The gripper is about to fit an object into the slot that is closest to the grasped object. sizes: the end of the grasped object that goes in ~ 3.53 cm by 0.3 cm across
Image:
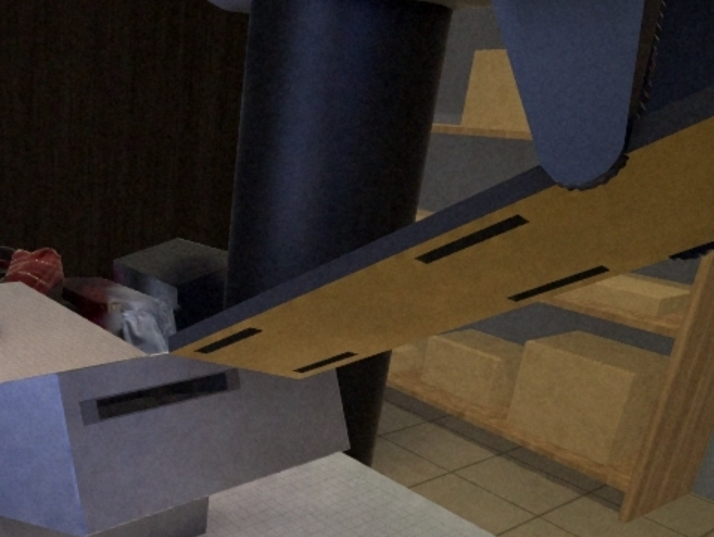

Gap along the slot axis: 3.5 cm
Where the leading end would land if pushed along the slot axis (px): [139, 374]
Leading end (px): [237, 360]
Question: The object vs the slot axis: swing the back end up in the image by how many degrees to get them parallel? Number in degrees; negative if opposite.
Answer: -10.1
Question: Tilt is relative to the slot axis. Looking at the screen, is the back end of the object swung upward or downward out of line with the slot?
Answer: upward
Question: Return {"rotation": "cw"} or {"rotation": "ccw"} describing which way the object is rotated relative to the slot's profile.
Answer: {"rotation": "cw"}
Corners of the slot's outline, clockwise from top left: [95, 400], [225, 372], [228, 389], [99, 420]
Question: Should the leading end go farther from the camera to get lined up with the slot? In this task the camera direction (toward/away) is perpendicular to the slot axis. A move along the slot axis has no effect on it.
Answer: Yes
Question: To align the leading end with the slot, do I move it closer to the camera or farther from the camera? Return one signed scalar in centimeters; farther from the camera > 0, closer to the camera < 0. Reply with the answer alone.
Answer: 0.7
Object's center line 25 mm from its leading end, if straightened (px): [339, 345]
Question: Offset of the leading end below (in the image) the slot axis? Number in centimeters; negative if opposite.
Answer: -0.5
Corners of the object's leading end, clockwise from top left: [165, 337], [297, 365], [299, 379], [166, 354]
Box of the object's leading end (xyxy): [165, 337, 299, 379]
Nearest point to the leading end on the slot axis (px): [267, 385]
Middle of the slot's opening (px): [166, 394]
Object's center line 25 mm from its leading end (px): [349, 317]
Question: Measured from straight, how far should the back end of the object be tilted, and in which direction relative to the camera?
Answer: 9.2°, toward the camera
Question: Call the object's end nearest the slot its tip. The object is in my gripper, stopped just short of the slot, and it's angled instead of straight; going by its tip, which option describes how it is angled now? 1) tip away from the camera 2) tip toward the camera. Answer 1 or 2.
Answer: 2
